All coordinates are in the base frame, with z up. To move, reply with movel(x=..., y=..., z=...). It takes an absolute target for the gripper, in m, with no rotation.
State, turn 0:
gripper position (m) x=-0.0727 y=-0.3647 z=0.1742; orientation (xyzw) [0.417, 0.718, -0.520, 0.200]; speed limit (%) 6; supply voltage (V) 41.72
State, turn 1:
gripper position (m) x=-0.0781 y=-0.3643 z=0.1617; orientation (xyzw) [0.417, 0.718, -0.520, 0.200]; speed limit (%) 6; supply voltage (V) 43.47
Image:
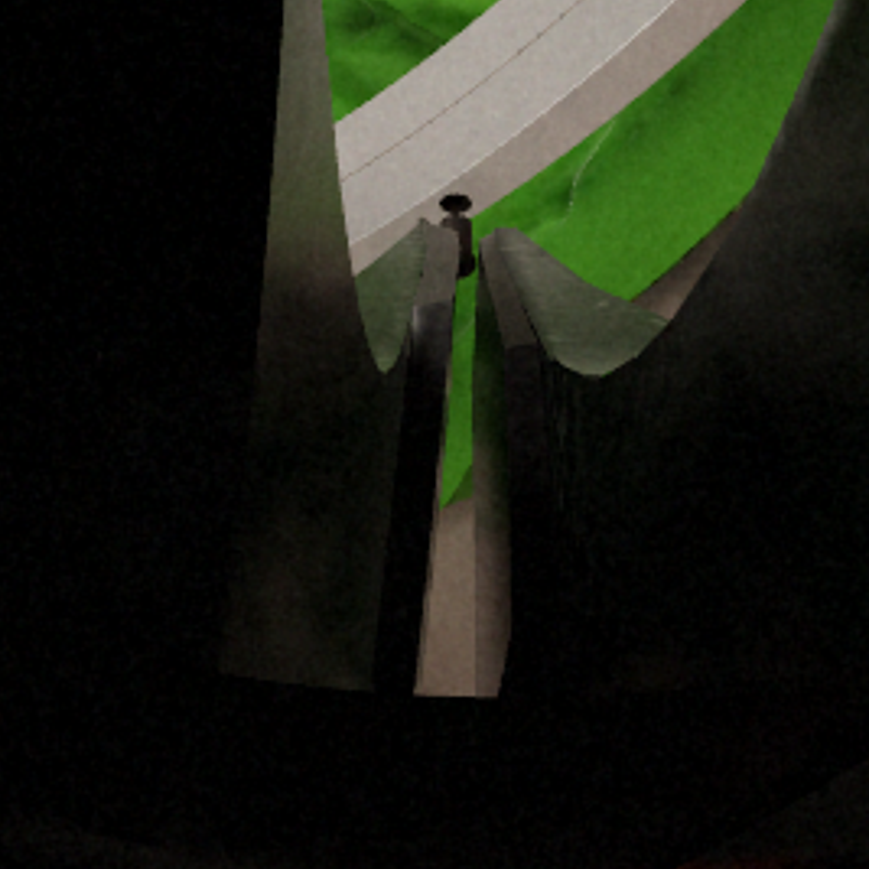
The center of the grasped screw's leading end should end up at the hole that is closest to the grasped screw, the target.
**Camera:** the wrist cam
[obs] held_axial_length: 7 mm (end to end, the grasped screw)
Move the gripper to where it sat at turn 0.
movel(x=-0.0727, y=-0.3647, z=0.1742)
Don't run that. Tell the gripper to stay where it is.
movel(x=-0.0781, y=-0.3643, z=0.1617)
